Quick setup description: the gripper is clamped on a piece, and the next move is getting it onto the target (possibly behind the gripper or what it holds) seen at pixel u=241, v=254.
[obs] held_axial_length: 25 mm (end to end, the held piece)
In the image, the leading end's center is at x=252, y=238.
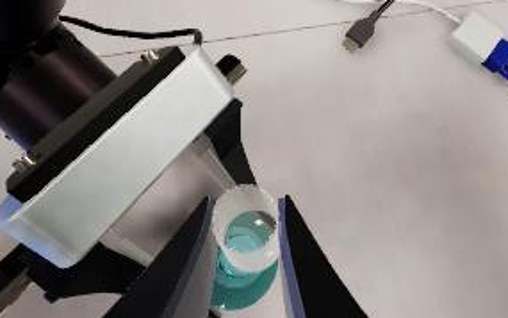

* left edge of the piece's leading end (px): x=222, y=239
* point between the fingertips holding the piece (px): x=249, y=208
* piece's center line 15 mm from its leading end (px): x=248, y=226
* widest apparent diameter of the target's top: 40 px
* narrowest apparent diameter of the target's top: 36 px
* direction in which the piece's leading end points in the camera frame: [0.03, 0.58, 0.81]
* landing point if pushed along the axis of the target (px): x=246, y=242
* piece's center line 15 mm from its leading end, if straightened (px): x=257, y=235
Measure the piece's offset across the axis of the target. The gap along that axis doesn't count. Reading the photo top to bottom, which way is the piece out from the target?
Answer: Toward the top
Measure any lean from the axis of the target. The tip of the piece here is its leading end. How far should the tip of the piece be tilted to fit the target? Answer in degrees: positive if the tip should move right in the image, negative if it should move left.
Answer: -11°
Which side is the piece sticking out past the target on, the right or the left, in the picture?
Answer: right
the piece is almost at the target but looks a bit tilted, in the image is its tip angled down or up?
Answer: its tip is angled down.
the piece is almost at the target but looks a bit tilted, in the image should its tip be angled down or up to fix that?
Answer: its tip should be angled up.
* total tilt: 15 degrees
